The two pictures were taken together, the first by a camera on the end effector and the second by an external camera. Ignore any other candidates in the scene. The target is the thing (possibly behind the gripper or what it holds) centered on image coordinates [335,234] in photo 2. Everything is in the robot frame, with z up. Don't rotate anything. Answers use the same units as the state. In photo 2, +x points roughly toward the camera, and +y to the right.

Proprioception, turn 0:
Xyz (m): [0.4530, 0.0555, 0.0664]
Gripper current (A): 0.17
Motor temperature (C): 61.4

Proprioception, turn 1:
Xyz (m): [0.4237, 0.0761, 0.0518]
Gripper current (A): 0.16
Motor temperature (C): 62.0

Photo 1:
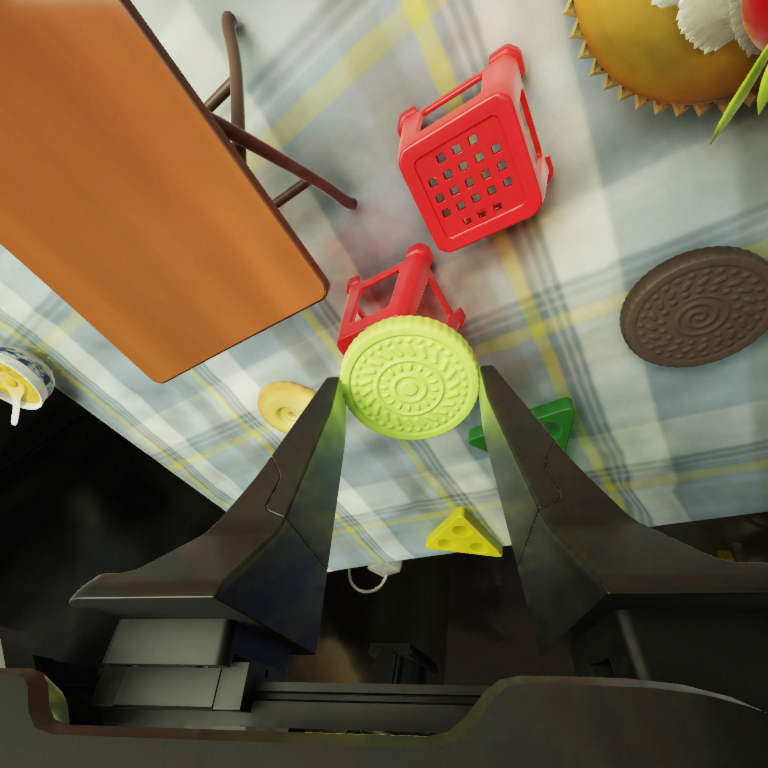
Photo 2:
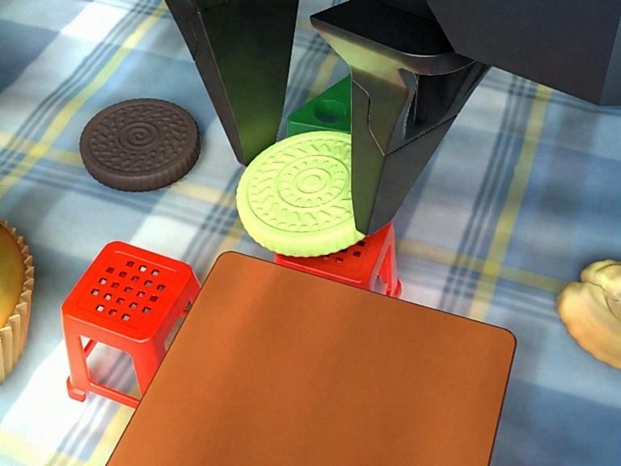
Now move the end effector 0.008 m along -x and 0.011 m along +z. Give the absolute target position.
[0.4157, 0.0761, 0.0628]

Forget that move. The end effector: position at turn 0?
[0.4530, 0.0555, 0.0664]
